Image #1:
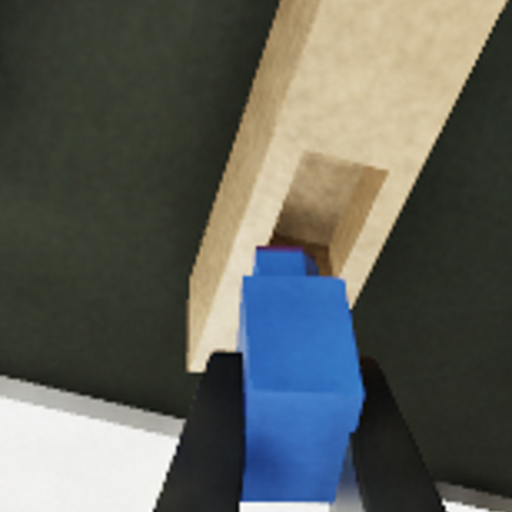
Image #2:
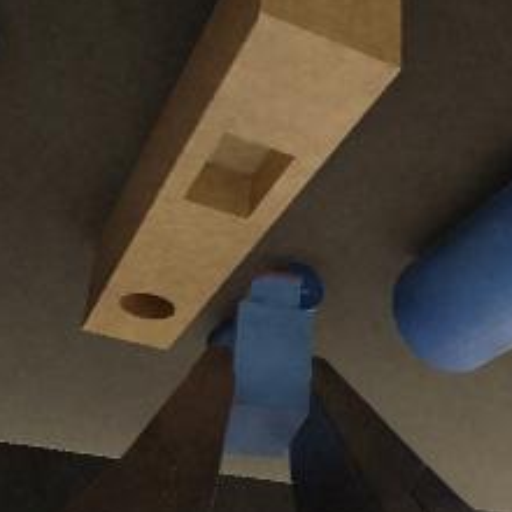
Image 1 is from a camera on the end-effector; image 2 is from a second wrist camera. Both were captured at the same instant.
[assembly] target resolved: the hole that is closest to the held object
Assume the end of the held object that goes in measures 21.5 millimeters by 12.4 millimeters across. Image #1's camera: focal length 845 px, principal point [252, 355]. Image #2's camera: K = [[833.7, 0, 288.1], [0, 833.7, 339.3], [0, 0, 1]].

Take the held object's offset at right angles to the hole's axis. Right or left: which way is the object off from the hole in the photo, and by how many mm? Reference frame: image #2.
Right, 7.9 mm
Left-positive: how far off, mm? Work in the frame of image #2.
-7.9 mm
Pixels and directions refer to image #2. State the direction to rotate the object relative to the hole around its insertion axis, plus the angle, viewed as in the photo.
clockwise, 13°
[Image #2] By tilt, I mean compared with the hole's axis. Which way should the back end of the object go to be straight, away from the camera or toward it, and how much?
Away from the camera, 3 degrees.
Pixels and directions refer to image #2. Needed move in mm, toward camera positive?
4.0 mm
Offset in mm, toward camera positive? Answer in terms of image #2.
-4.0 mm
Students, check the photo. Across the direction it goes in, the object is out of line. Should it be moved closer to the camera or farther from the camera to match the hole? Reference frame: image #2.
Closer
